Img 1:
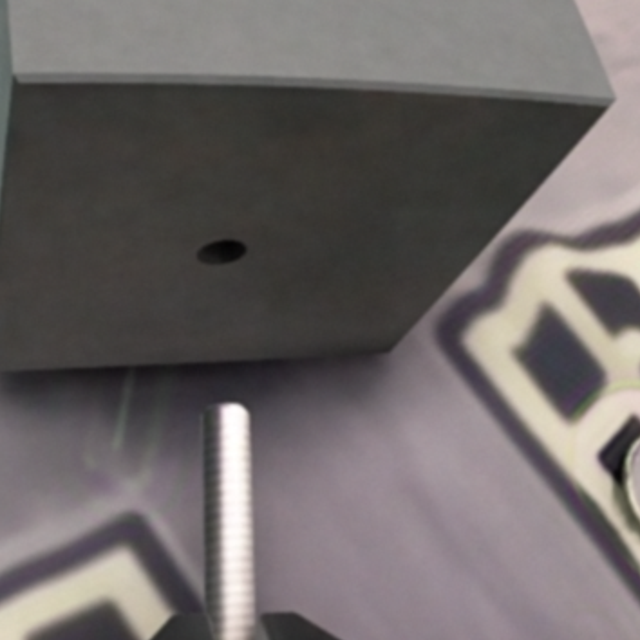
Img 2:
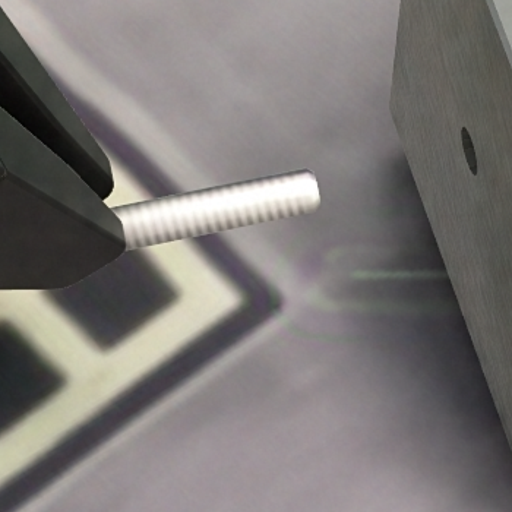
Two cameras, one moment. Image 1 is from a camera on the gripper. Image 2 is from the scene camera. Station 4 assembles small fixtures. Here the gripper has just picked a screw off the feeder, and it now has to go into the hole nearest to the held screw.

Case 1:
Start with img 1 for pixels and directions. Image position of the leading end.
x=224, y=408

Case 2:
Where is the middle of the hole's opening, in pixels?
x=221, y=252

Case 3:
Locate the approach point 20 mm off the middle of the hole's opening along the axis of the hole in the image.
x=248, y=409

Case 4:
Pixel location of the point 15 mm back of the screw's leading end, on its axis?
x=228, y=538

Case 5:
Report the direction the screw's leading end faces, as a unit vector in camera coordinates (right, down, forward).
[0.00, -0.95, 0.30]

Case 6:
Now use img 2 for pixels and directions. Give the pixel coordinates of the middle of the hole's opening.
x=469, y=151

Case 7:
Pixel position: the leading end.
x=317, y=188

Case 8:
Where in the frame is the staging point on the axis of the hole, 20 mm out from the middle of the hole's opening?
x=310, y=190

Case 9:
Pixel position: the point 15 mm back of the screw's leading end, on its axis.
x=195, y=213

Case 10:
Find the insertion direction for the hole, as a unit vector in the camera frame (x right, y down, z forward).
[0.96, -0.24, 0.14]

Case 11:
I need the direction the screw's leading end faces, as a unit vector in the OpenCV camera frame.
[0.98, -0.20, 0.02]

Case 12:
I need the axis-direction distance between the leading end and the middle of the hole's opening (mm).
18.5

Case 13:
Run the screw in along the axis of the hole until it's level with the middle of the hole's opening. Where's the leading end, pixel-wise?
x=463, y=151

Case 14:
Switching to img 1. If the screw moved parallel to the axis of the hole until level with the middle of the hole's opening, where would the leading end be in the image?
x=201, y=265

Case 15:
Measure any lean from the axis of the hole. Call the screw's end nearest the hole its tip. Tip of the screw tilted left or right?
Right

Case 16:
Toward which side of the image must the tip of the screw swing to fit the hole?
Left

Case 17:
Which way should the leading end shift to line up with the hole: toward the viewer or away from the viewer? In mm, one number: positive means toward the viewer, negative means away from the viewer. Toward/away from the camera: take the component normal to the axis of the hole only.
+2.5

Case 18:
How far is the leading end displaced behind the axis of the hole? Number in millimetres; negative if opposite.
+2.5

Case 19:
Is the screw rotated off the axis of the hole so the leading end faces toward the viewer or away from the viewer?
Toward

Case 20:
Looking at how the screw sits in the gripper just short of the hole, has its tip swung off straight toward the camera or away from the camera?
Its tip has swung 4° toward the camera.
